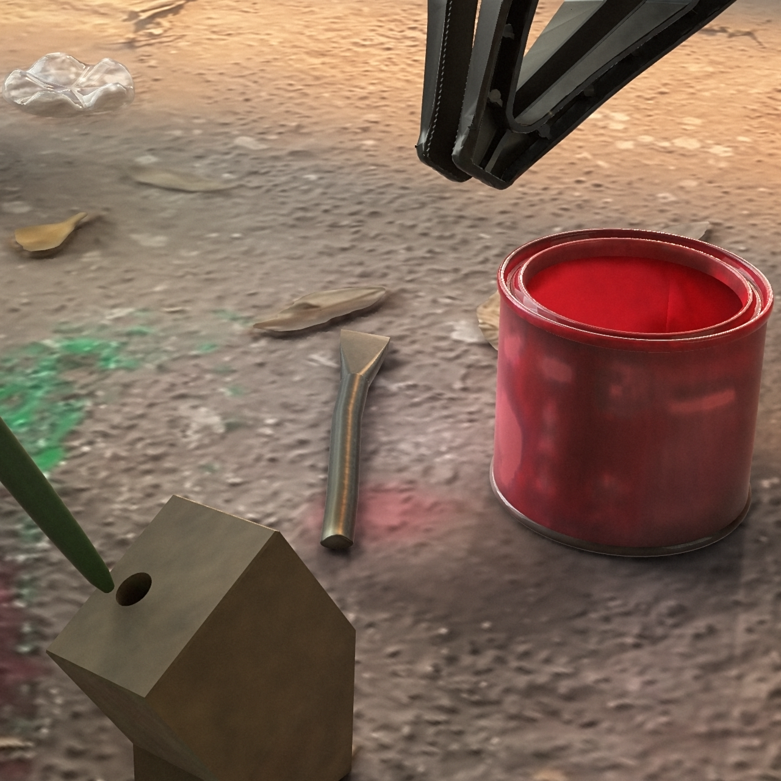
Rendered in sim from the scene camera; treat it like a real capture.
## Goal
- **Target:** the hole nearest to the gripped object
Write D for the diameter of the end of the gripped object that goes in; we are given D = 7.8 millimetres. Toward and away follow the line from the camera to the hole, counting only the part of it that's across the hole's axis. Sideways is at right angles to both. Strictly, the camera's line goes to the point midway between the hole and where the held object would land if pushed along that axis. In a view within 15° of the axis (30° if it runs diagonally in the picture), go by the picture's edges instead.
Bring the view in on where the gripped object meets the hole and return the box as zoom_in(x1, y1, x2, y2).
zoom_in(50, 550, 170, 670)
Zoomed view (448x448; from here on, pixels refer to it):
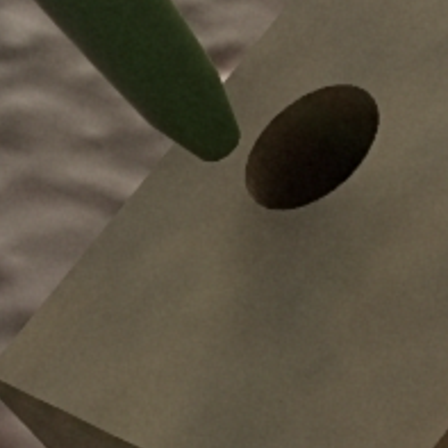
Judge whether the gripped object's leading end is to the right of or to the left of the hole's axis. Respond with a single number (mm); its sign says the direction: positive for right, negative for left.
-4.0
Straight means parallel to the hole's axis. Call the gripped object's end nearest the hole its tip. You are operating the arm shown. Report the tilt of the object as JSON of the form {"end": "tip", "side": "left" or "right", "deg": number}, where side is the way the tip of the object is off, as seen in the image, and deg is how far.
{"end": "tip", "side": "left", "deg": 3}
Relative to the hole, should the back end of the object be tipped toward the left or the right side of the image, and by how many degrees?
Toward the left side, 3 degrees
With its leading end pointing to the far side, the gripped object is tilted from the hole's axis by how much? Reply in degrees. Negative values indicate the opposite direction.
6
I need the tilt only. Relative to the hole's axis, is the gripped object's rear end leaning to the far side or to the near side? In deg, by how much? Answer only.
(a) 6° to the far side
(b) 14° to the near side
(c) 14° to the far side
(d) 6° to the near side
d
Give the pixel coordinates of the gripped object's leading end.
[218, 142]
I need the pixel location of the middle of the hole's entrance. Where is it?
[311, 147]
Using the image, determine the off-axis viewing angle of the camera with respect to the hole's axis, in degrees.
53
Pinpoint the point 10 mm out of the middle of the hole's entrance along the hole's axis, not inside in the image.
[225, 48]
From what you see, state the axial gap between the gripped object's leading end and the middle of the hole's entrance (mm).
3.8
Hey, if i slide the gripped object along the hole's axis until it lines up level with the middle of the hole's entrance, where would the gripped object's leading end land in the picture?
[250, 178]
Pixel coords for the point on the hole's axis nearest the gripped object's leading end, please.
[279, 110]
